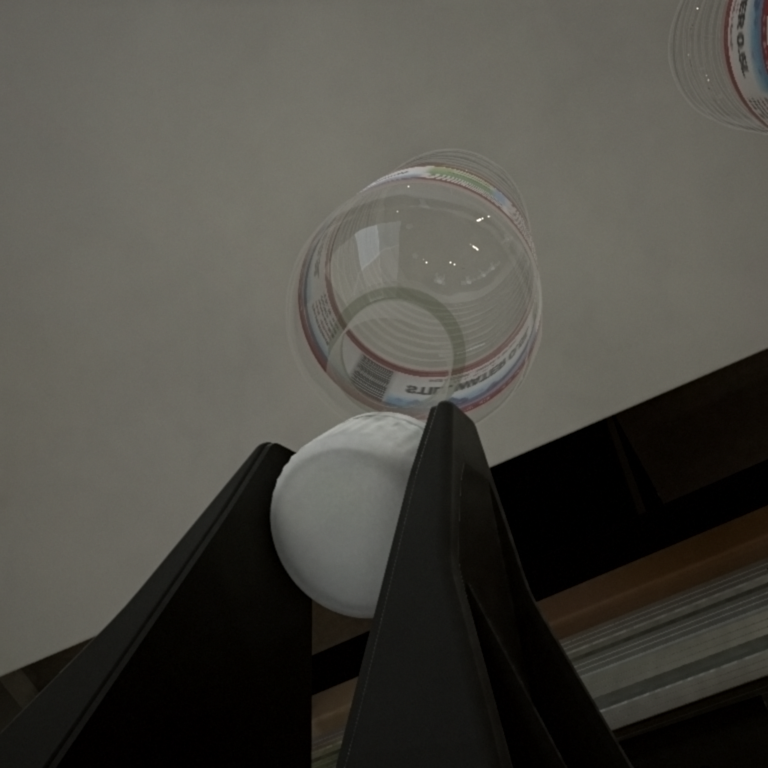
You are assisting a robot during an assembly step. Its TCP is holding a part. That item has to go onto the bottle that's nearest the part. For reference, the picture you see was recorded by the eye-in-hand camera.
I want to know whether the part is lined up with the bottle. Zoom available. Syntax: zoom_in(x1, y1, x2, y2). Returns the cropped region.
zoom_in(170, 170, 610, 610)
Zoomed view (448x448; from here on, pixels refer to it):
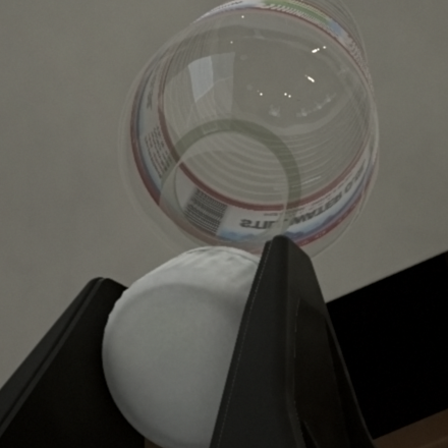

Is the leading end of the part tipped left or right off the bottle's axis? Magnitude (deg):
Right, 13 deg

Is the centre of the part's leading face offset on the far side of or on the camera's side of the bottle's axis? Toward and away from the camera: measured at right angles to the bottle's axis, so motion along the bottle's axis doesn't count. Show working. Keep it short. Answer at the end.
Leading end at x=220, y=335, bottle at x=230, y=189
Gap along the axis ≈ 47.3 mm
Pushed straight on, it lands at x=251, y=227
Its miss has a component of 29.3 px away from the camera
Scale that way ≈ 4.44 px/mm
Offset = 29.3 / 4.44 = 6.6 mm
Answer: Far side

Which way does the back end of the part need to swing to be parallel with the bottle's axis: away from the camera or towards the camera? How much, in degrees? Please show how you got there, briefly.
Leading end at x=220, y=335
10 mm back along its center line: x=199, y=355
If it were straight, that would be at x=211, y=368
The difference has a component of 7.1 px towards the camera
At about 5.9 px/mm, that's 7.1 / 5.9 = 1.2 mm
Its back end leans asin(1.2 / 10) = 7° that way, so its leading end points away from the camera
Answer: Away, 7 deg
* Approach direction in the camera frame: [0.14, -0.35, 0.93]
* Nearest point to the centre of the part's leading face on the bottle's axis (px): x=191, y=285
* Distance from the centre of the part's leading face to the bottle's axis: 9.5 mm
